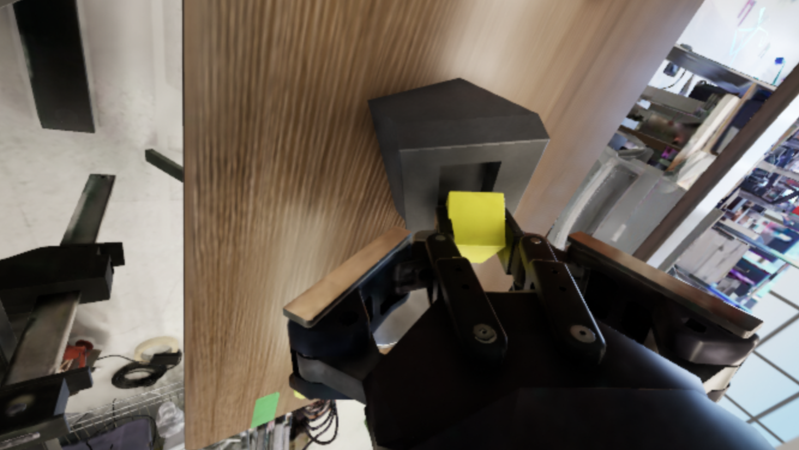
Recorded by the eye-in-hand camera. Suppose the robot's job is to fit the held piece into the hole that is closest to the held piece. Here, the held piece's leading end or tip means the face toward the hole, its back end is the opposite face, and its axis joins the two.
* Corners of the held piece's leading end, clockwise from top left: (448, 190), (504, 192), (481, 222), (440, 221)
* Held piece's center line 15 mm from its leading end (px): (468, 232)
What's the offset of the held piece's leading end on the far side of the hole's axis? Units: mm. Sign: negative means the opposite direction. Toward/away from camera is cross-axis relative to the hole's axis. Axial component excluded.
-1.9
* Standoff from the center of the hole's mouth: 10.1 mm
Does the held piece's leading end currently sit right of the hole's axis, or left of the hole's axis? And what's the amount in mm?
0.4 mm right
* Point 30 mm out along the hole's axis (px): (473, 238)
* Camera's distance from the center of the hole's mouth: 19.5 cm
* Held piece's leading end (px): (467, 209)
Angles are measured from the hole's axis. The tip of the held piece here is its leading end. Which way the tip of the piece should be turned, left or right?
It should be turned to the left.
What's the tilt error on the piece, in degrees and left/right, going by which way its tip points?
11° right
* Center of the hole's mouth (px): (464, 197)
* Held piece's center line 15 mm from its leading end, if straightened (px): (472, 229)
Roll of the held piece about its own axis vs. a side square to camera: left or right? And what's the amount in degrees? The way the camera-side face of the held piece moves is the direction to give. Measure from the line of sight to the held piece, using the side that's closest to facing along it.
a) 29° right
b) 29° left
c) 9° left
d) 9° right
d
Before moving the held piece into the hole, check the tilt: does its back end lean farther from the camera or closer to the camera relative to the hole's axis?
Farther
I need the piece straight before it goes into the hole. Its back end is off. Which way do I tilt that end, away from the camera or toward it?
Toward the camera.
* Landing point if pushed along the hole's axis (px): (464, 196)
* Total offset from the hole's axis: 1.9 mm
